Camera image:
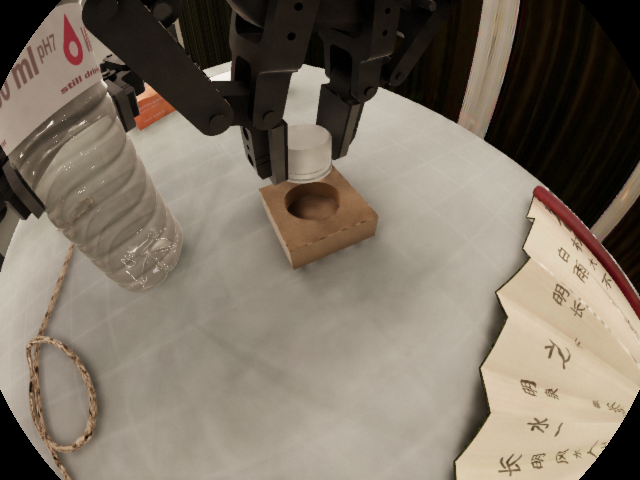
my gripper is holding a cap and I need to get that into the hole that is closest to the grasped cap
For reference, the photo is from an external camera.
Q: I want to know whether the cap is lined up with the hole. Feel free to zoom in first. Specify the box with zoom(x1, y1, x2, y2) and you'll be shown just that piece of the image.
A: zoom(230, 120, 370, 260)
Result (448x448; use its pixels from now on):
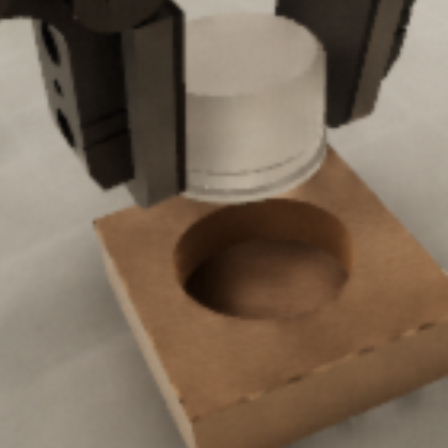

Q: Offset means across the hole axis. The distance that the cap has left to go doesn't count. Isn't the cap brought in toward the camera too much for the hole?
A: No

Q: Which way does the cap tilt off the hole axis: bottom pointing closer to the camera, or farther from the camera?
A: farther

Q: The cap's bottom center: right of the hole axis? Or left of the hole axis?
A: left

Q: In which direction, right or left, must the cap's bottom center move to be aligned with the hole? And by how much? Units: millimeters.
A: right, 3.7 mm

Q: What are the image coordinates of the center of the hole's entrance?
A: [263, 252]

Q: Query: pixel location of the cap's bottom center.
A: [233, 142]

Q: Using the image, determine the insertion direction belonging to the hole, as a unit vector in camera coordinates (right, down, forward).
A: [0.03, 0.61, 0.79]

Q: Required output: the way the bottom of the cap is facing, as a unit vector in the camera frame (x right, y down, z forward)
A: [0.00, 0.57, 0.82]

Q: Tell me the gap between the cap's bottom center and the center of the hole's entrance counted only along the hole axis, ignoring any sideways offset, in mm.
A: 23.9 mm

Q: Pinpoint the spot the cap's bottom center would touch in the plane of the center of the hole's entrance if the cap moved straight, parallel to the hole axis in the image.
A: [243, 245]

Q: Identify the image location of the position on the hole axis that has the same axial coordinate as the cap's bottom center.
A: [256, 149]
